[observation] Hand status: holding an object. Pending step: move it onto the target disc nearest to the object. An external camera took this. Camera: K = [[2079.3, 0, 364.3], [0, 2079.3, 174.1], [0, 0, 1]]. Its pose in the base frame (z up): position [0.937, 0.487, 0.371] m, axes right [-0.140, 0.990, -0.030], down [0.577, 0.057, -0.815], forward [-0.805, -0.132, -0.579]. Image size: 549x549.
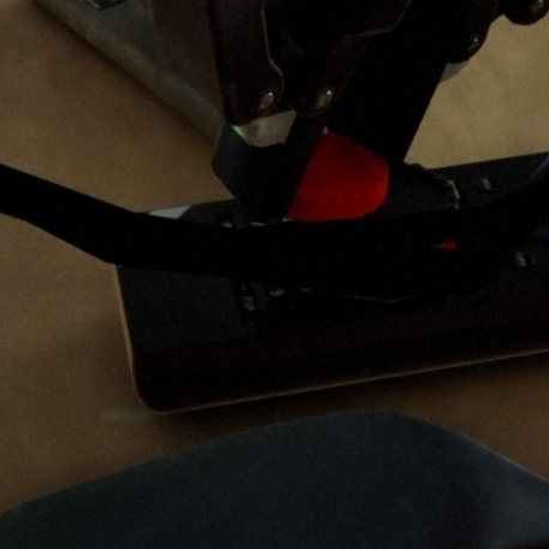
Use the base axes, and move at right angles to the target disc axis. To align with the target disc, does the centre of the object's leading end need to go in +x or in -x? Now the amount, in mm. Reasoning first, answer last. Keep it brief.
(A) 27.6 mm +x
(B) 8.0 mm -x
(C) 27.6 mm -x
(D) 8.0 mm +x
Move right ≈ 16.7 mm, along [-0.17, 0.99, 0.00]
Move away from the camera ≈ 5.2 mm, along [-0.99, -0.17, 0.00]
x: 16.7 × -0.17 + 5.2 × -0.99 = -8.0 mm
Answer: B
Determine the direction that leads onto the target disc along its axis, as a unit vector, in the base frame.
[0.00, 0.00, -1.00]
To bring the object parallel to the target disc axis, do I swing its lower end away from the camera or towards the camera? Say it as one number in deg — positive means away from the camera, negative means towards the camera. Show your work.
Lower end at [315, 187]
10 mm back along its center line: [317, 150]
If it were straight, that would be at [313, 152]
The difference has a component of 2.4 px away from the camera
At about 2.49 px/mm, that's 2.4 / 2.49 = 1.0 mm
Its top leans asin(1.0 / 10) = 6° that way, so its lower end points towards the camera
Answer: 6
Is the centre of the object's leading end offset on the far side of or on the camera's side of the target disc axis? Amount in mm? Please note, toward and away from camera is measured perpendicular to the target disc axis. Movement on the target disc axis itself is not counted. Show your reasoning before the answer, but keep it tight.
Lower end at [315, 187], target disc at [387, 199]
Gap along the axis ≈ 7.9 mm
Pushed straight on, it lands at [316, 215]
Its miss has a component of 13.1 px towards the camera
Scale that way ≈ 2.53 px/mm
Offset = 13.1 / 2.53 = 5.2 mm
Answer: camera's side, 5.2 mm
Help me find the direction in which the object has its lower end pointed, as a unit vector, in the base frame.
[0.11, -0.09, -0.99]
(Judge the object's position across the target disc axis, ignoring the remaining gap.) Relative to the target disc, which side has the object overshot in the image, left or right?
Left
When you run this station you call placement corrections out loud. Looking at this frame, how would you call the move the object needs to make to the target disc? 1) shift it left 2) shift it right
2
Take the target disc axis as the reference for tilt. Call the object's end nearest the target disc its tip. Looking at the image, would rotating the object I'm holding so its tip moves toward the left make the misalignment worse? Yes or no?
Yes
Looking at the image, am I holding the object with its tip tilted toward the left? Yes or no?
Yes
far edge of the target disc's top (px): [384, 158]
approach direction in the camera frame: [0.03, 0.82, 0.58]
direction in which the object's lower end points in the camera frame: [-0.07, 0.87, 0.49]
